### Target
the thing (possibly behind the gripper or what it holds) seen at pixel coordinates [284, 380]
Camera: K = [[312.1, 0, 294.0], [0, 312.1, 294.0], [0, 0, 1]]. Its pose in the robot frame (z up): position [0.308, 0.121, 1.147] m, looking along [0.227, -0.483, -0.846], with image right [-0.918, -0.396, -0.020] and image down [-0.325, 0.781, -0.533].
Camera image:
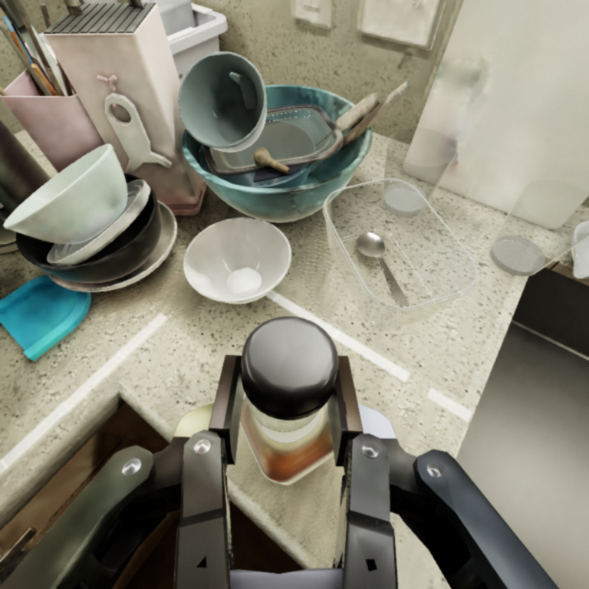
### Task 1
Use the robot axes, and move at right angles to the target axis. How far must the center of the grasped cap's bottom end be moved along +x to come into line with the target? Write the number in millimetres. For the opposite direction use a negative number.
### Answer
+2.0
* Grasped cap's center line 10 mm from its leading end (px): (289, 359)
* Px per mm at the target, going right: 2.2

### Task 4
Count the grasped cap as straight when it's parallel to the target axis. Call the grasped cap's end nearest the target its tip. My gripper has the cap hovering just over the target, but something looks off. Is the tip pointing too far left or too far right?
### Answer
Too far left.
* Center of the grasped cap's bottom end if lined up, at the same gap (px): (283, 373)
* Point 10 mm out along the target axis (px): (283, 373)
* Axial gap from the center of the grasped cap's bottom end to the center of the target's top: 10.0 mm

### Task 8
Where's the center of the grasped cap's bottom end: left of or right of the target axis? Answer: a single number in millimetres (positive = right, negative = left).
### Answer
+2.2

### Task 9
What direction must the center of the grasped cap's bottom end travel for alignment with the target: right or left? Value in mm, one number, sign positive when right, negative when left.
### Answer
-2.2
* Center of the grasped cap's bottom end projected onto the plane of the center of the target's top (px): (289, 379)

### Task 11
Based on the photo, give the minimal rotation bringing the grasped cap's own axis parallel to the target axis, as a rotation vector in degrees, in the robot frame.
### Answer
[-13, 0, 0]

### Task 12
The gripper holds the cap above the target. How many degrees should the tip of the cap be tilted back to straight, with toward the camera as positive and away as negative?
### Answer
-11°

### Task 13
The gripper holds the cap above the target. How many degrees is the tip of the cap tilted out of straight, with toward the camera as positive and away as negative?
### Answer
+11°
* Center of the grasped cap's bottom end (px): (288, 372)
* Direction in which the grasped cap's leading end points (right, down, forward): [-0.06, 0.70, 0.71]

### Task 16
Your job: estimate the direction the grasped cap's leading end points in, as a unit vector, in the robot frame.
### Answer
[-0.01, 0.23, -0.97]
